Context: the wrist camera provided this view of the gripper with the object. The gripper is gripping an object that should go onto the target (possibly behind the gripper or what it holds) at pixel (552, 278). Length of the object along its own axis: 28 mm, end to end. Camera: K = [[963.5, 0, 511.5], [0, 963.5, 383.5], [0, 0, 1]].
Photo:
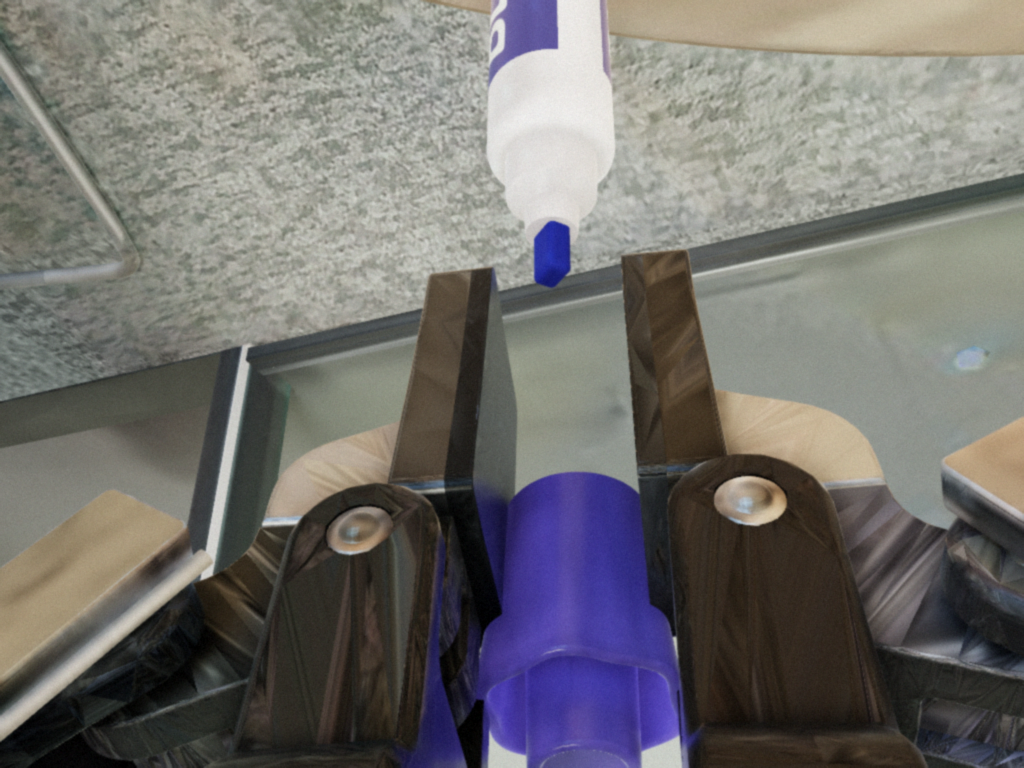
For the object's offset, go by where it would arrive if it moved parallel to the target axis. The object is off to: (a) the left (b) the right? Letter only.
b
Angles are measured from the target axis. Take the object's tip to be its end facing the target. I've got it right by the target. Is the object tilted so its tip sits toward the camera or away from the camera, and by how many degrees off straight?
Tip away from the camera, 19°
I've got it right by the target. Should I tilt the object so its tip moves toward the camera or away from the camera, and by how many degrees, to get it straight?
Tip toward the camera, 19°
